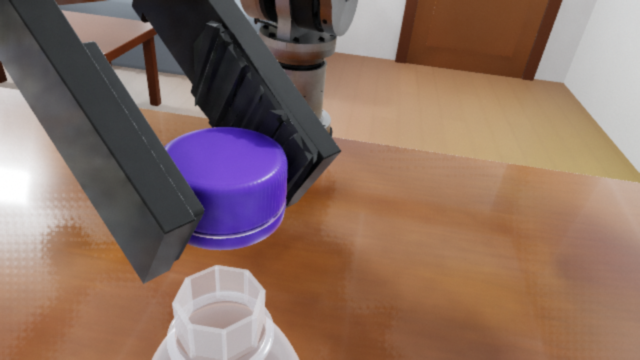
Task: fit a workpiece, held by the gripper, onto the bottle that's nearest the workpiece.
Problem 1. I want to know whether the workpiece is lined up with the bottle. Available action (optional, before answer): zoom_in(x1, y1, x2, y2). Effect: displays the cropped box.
zoom_in(40, 110, 290, 360)
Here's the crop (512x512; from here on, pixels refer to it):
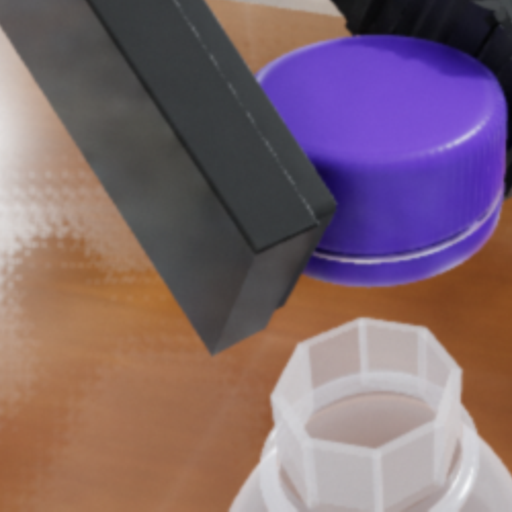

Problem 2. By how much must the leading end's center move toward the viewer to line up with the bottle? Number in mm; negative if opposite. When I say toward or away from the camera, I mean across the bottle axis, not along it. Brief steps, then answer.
Leading end at [380, 204], bottle at [368, 381]
Gap along the axis ≈ 25.9 mm
Pushed straight on, it lands at [385, 352]
Its miss has a component of 27.0 px away from the viewer
Scale that way ≈ 5.53 px/mm
Offset = 27.0 / 5.53 = 4.9 mm
Answer: 4.9

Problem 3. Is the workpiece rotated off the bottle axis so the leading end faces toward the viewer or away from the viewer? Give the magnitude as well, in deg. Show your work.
Leading end at [380, 204]
10 mm back along its center line: [377, 136]
If it were straight, that would be at [378, 136]
The difference has a component of 0.4 px toward the viewer
At about 4.71 px/mm, that's 0.4 / 4.71 = 0.1 mm
Its top leans asin(0.1 / 10) = 1° that way, so its leading end points away from the viewer
Answer: Away, 1°

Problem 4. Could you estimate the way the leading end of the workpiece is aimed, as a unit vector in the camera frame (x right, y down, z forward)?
[-0.08, 0.83, 0.56]

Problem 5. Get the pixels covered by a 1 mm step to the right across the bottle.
7.7

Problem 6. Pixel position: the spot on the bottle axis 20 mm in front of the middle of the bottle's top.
[363, 268]

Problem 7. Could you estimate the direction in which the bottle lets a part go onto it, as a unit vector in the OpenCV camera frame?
[-0.09, 0.83, 0.55]

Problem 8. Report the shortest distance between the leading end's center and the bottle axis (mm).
5.4 mm
